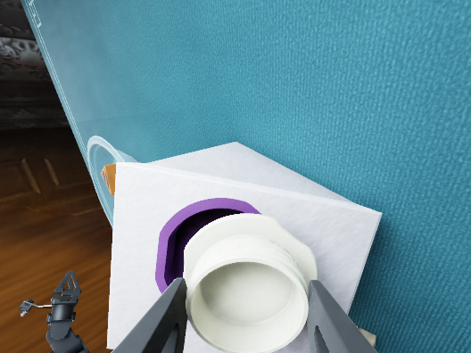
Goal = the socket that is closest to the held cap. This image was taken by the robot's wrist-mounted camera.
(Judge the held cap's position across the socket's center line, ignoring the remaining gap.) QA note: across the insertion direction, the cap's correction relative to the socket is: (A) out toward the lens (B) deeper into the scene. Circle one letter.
B
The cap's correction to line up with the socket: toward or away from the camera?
Away
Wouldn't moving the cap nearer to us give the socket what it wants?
No
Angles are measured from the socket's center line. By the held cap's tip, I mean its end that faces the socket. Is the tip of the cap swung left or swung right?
It's swung left.
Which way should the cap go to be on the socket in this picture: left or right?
left
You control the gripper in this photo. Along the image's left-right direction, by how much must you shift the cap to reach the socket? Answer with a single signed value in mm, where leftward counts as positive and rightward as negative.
+12.8 mm
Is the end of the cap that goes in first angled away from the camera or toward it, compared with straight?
toward
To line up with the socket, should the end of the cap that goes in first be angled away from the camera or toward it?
away
